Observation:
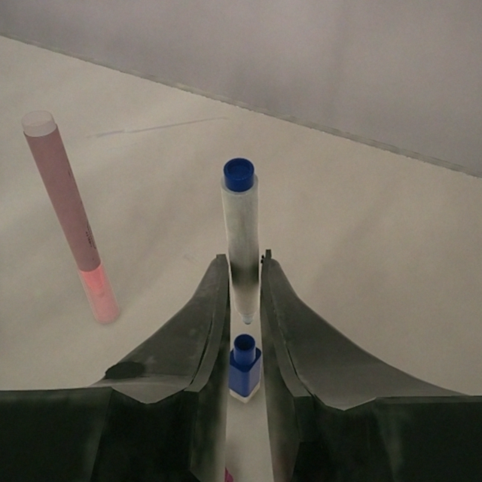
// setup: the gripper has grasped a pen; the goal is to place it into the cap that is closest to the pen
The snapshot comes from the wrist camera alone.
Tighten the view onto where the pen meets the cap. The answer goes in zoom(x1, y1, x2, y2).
zoom(210, 280, 320, 390)
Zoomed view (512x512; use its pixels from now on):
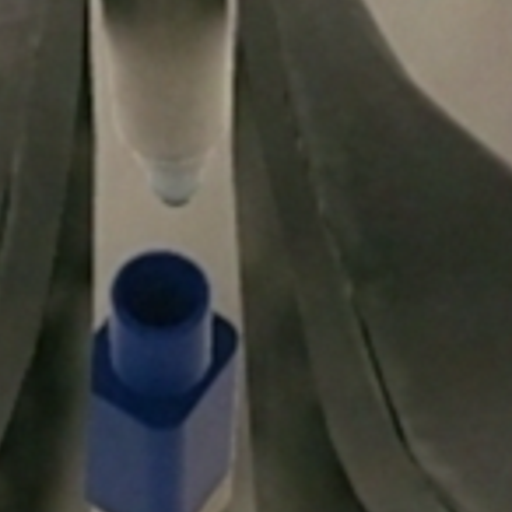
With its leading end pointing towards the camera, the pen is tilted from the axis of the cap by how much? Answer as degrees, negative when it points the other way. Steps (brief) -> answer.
If it were straight, the pen would be seen about 35° from end-on
It's seen about 25° from end-on
Its tail end leans 35 - 25 = 10° closer to the camera, so its leading end points farther from the camera
Answer: -10
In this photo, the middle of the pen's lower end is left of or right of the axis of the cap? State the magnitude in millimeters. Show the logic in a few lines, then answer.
Leading end at (176, 194), cap at (160, 291)
Gap along the axis ≈ 10.3 mm
Pushed straight in, it lands at (176, 262)
Its miss has a component of 15.4 px right
Scale that way ≈ 11.31 px/mm
Offset = 15.4 / 11.31 = 1.4 mm
Answer: Right, 1.4 mm
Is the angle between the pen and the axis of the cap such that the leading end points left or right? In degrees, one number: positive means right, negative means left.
2
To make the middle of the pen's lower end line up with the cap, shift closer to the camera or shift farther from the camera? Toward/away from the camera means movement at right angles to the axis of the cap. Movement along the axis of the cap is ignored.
Closer
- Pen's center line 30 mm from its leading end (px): (166, 21)
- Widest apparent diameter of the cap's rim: 84 px
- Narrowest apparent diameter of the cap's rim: 72 px
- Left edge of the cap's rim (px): (118, 291)
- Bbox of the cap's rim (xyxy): [118, 255, 202, 327]
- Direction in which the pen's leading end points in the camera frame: [0.04, 0.57, 0.82]
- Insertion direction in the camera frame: [0.01, 0.71, 0.70]
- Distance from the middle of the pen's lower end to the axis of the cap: 3.3 mm
